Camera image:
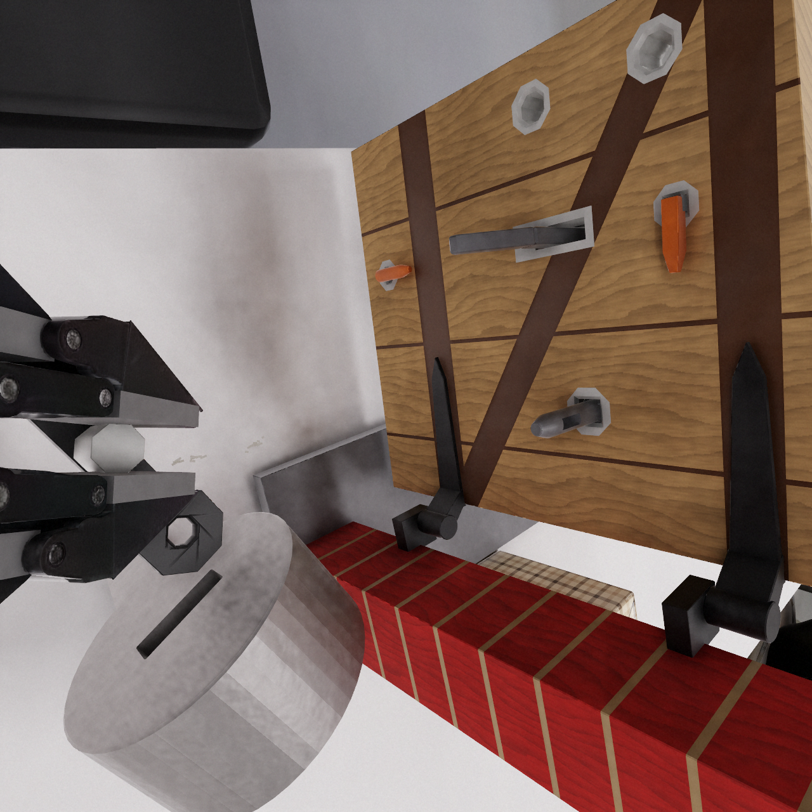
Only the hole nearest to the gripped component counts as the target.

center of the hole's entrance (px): (180, 611)
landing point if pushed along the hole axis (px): (219, 569)
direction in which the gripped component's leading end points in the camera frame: [0.53, 0.76, 0.38]
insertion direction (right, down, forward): [0.49, 0.76, 0.43]
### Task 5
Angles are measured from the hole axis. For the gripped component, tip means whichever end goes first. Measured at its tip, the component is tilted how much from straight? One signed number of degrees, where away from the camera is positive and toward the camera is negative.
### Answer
-3°
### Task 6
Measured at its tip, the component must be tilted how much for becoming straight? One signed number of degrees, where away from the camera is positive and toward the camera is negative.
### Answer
+3°
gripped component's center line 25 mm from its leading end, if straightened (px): (155, 506)
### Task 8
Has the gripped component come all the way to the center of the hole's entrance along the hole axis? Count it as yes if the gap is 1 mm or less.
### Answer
no
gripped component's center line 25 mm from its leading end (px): (154, 505)
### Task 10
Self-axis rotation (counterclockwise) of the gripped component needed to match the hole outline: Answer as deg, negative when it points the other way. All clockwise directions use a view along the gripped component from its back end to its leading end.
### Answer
-5
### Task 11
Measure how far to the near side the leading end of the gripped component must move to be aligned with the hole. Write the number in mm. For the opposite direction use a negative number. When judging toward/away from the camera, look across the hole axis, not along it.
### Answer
1.4
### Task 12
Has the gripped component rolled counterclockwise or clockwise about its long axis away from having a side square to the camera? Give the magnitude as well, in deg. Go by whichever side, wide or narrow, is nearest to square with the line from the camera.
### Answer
9° counterclockwise
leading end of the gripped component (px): (207, 557)
